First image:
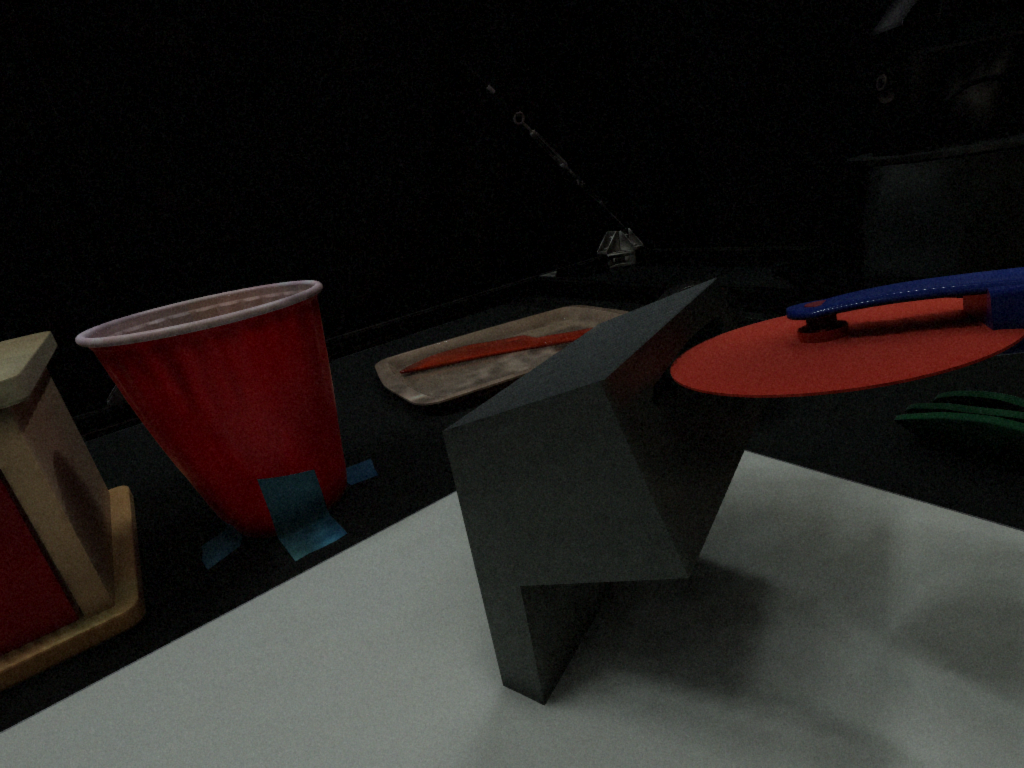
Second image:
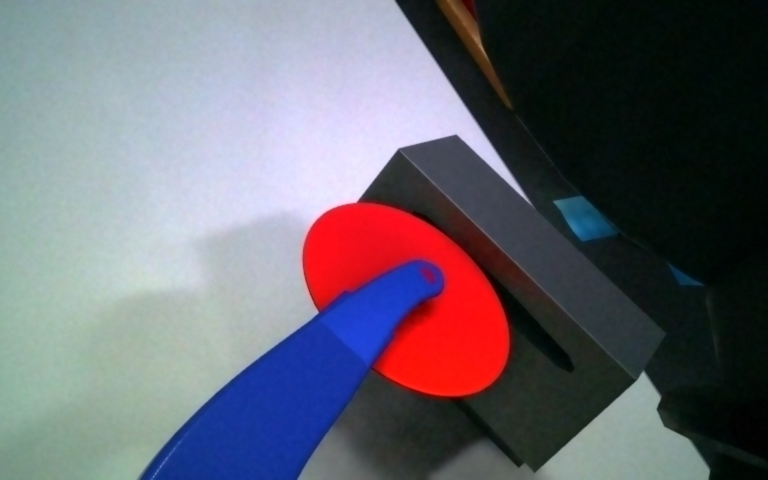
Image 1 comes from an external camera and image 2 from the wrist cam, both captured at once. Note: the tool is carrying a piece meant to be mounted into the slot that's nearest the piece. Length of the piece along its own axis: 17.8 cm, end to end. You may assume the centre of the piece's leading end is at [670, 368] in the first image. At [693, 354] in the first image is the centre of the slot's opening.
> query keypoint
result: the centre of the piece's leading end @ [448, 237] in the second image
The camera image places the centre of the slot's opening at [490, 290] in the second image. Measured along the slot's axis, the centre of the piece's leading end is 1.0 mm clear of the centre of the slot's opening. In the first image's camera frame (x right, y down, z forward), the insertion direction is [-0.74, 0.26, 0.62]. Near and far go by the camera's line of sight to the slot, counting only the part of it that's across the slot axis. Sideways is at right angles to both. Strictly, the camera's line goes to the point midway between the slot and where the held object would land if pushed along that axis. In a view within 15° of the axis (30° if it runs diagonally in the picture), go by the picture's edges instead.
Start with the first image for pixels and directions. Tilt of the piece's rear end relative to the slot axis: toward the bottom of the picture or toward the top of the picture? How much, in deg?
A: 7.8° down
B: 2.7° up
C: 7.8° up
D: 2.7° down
A
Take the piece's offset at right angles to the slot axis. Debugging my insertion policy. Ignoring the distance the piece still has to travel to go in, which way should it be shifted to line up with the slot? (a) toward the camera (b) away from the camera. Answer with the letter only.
b
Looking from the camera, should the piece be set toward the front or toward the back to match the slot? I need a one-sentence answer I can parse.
It should be set toward the back.
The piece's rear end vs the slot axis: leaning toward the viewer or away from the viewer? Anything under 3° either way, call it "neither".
away
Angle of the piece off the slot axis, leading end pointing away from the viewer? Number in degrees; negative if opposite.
-15.6
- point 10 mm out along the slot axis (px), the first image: [732, 341]
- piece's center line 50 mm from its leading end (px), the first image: [942, 322]
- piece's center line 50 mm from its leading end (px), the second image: [380, 337]
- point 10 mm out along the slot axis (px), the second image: [478, 298]
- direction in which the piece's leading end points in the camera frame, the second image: [0.38, -0.47, 0.80]
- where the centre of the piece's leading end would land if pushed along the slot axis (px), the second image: [449, 237]
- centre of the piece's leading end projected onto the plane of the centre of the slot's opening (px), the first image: [666, 369]
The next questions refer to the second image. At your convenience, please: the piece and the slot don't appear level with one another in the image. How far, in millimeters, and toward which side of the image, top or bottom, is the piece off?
Toward the top, 18.6 mm
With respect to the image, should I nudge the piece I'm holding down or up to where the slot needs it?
down
